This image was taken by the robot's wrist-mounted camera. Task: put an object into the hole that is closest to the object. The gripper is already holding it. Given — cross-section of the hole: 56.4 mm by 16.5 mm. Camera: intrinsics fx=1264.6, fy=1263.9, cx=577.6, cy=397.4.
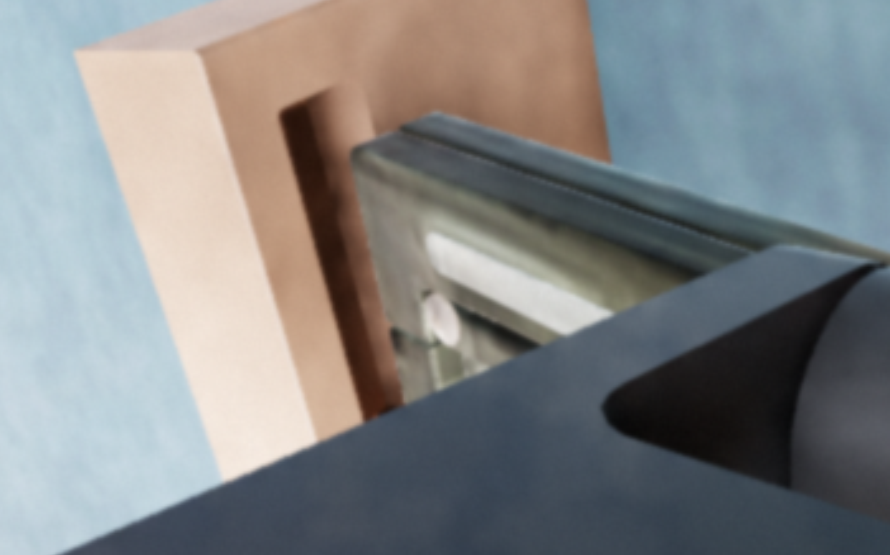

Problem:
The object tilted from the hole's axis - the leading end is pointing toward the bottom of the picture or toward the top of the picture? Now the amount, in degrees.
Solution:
11° up
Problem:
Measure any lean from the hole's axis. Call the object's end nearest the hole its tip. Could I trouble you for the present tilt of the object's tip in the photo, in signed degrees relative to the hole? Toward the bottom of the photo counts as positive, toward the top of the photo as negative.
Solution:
-11°
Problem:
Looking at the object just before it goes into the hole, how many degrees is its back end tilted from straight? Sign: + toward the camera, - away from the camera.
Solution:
+13°
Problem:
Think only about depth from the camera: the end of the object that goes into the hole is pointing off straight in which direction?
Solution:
Away from the camera
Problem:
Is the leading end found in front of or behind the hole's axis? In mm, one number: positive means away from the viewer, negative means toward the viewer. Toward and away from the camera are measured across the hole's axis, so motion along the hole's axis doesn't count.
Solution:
7.7
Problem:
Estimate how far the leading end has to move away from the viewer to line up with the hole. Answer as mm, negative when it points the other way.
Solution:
-7.7
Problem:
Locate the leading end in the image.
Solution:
[428, 303]
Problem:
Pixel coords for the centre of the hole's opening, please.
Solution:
[368, 280]
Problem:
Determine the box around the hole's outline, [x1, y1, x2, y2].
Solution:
[276, 73, 443, 471]
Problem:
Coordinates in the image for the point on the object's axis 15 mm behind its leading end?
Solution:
[488, 333]
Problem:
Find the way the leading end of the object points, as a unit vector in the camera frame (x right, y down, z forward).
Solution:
[-0.64, -0.33, 0.69]
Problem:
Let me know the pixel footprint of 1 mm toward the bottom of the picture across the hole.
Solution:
6.9
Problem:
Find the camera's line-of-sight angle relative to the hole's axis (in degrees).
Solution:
47
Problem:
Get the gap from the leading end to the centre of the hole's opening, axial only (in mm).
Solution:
5.3
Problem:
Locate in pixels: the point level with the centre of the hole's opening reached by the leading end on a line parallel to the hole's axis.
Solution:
[401, 300]
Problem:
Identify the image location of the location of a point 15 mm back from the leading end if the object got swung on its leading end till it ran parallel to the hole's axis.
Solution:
[508, 315]
